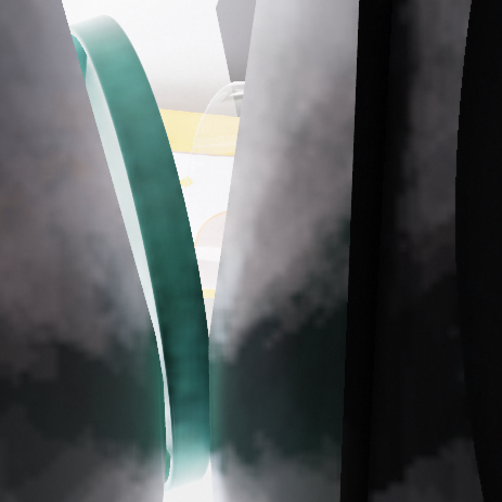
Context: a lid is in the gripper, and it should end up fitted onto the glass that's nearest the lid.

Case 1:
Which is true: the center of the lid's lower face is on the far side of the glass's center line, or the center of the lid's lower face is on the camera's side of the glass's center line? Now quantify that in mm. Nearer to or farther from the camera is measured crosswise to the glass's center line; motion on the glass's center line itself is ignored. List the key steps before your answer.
Leading end at (138, 258), glass at (223, 258)
Gap along the axis ≈ 18.1 mm
Pushed straight on, it lands at (223, 255)
Its miss has a component of 0.9 px towards the camera
Scale that way ≈ 1.55 px/mm
Offset = 0.9 / 1.55 = 0.6 mm
Final answer: camera's side, 0.6 mm
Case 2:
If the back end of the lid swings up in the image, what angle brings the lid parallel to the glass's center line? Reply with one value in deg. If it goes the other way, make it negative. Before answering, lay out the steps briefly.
Leading end at (138, 258)
10 mm back along its center line: (89, 268)
If it were straight, that would be at (88, 259)
The difference has a component of 8.5 px down in the image
At about 5.04 px/mm, that's 8.5 / 5.04 = 1.7 mm
Its back end leans asin(1.7 / 10) = 10° that way, so its leading end points up in the image
Final answer: 10
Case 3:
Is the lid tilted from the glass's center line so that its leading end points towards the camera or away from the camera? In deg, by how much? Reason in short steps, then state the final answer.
If it were straight, the lid would be seen about 79° from end-on
It's seen about 80° from end-on
Its back end leans 80 - 79 = 1° away from the camera, so its leading end points towards the camera
Final answer: towards, 1°
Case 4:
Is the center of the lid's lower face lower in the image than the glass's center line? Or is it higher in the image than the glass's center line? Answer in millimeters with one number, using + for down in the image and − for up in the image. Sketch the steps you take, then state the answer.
Leading end at (138, 258), glass at (223, 258)
Gap along the axis ≈ 18.1 mm
Pushed straight on, it lands at (223, 255)
Its miss has a component of 3.6 px up in the image
Scale that way ≈ 4.83 px/mm
Offset = 3.6 / 4.83 = 0.7 mm
Final answer: -0.7
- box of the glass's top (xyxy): [179, 81, 296, 428]
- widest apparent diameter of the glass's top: 347 px
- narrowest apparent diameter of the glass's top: 117 px
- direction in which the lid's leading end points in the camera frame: [0.96, -0.21, 0.16]
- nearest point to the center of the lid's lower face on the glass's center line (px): (137, 261)
